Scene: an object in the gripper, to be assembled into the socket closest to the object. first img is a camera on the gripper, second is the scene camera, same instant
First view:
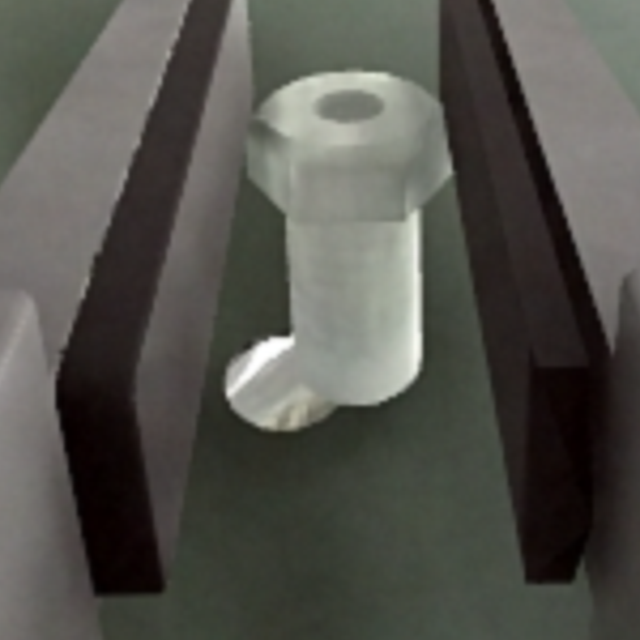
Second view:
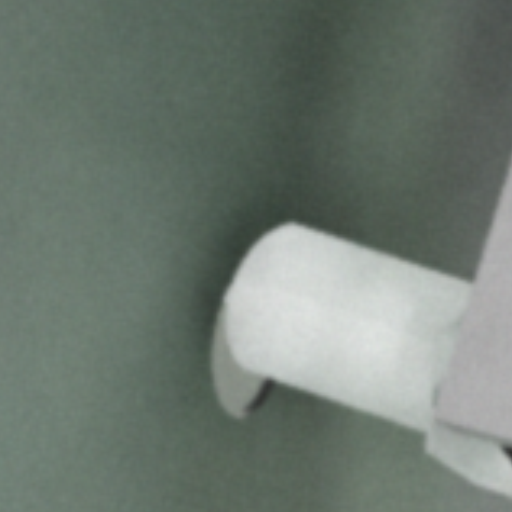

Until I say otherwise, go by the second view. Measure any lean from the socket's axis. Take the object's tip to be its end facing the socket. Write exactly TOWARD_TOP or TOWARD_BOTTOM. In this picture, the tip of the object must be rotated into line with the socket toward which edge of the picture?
TOWARD_BOTTOM

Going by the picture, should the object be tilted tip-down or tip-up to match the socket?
tip-down

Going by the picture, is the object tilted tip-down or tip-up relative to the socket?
tip-up

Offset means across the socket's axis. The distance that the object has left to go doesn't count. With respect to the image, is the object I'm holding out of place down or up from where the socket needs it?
up

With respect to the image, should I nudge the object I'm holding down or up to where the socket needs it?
down

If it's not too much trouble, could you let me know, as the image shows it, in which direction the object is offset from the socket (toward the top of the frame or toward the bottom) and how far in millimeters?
Toward the top of the frame, 3 mm

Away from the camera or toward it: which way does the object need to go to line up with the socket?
away

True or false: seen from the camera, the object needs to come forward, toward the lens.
False
